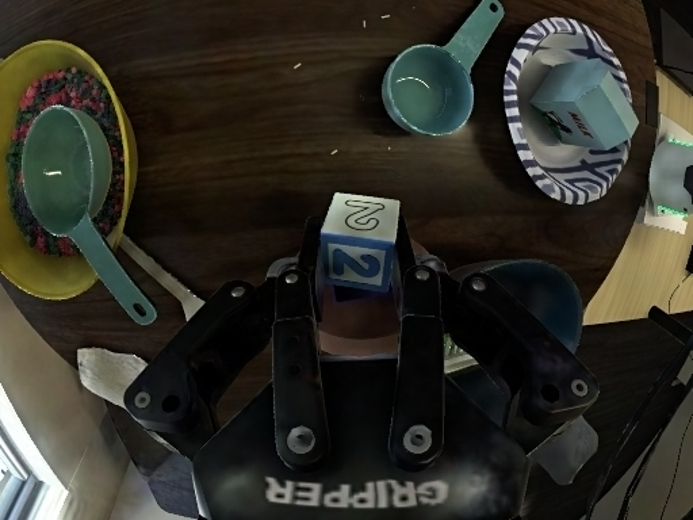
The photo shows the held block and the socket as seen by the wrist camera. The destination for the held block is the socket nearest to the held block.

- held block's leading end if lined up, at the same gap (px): [362, 256]
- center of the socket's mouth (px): [362, 273]
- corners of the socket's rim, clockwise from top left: [328, 257], [385, 248], [400, 292], [336, 302]

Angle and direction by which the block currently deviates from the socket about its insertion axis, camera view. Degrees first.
19° clockwise

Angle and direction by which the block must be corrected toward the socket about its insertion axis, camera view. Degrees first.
19° counterclockwise
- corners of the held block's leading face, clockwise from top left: [335, 239], [393, 247], [387, 293], [321, 284]
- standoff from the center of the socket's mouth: 12.0 mm
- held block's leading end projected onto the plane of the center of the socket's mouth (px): [360, 281]

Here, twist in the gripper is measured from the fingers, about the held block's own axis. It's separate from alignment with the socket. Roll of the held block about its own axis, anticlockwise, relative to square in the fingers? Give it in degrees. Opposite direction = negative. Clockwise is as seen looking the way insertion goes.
-10

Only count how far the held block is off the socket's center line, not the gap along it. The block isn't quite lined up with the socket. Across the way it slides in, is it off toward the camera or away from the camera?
toward

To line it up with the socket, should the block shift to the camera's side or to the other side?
the other side

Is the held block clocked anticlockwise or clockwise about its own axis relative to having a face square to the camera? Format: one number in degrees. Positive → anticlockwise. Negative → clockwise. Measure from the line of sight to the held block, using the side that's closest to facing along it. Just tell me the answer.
-6

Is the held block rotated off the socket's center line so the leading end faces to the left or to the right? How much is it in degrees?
left, 4 deg
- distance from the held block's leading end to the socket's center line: 5.7 mm
